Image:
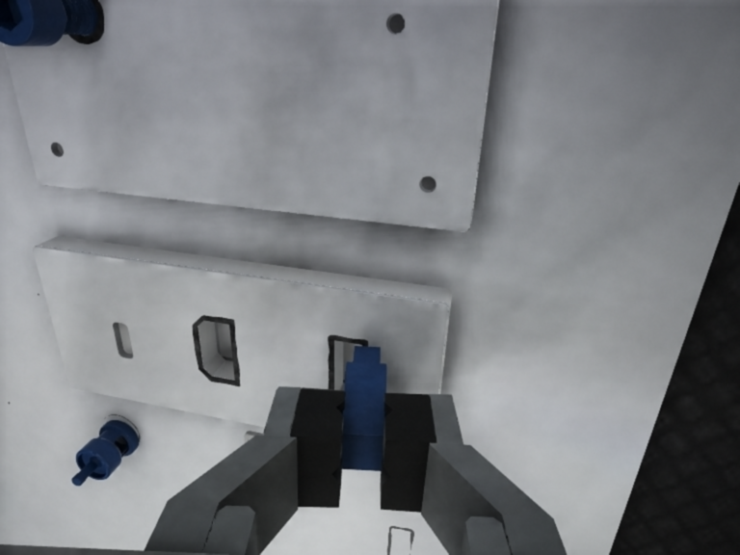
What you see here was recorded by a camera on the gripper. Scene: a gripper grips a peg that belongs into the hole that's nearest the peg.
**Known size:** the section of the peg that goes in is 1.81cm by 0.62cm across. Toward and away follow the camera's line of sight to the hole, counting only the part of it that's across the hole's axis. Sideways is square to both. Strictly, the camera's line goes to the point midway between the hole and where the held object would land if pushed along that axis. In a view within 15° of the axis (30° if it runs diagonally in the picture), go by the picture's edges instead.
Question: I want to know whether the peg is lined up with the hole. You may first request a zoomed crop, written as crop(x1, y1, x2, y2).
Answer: crop(260, 290, 450, 480)
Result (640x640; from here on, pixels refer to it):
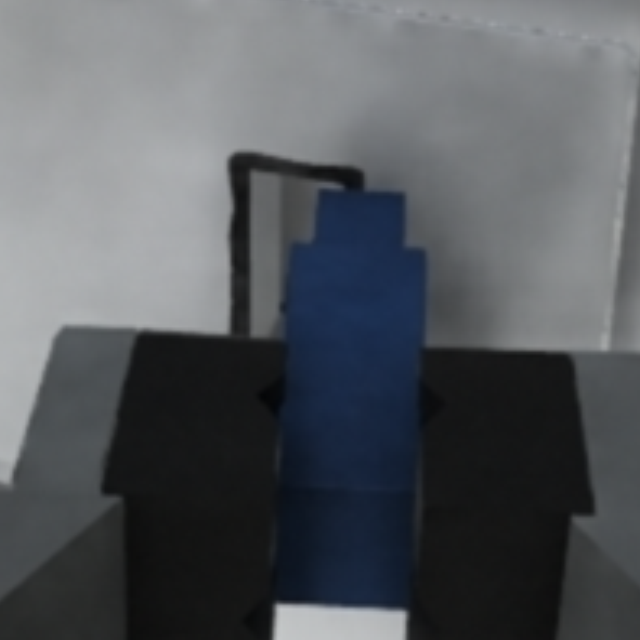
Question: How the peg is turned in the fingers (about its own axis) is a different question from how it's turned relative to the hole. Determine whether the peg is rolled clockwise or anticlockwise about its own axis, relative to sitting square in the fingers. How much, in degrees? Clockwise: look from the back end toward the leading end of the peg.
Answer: 0°
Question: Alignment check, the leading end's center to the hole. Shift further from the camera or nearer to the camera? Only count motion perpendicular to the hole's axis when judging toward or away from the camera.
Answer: Further
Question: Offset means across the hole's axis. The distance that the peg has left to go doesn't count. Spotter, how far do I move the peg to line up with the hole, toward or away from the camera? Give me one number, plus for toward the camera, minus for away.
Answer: -3 mm
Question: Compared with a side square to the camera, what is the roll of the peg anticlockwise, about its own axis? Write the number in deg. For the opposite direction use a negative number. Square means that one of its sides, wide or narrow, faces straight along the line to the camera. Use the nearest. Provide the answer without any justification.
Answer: 0
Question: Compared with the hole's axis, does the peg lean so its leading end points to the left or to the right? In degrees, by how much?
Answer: 12° left
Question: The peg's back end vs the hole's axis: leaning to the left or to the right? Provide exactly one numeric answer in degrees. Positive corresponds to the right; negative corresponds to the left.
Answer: +12
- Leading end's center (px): (356, 293)
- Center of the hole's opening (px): (295, 285)
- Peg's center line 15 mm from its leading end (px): (349, 432)
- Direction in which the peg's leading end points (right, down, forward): [0.02, -0.43, 0.90]
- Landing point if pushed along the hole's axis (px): (363, 276)
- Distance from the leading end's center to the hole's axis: 6 mm
